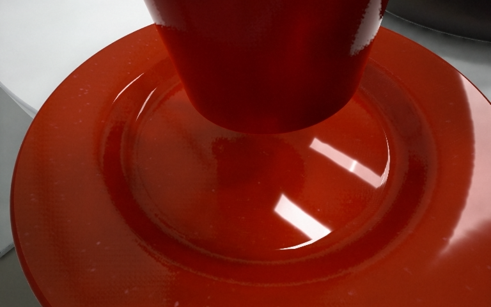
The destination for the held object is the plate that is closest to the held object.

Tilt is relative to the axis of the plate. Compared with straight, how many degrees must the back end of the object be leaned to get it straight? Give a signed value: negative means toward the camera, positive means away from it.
+2°
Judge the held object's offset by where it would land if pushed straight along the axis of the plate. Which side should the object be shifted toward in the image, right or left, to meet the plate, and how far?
Left, 3.3 mm
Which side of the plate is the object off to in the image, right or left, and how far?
Right, 3.3 mm
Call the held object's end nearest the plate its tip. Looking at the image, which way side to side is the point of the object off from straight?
Right
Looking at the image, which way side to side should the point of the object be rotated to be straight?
Left
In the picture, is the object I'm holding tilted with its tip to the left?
No
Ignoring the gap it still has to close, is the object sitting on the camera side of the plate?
Yes
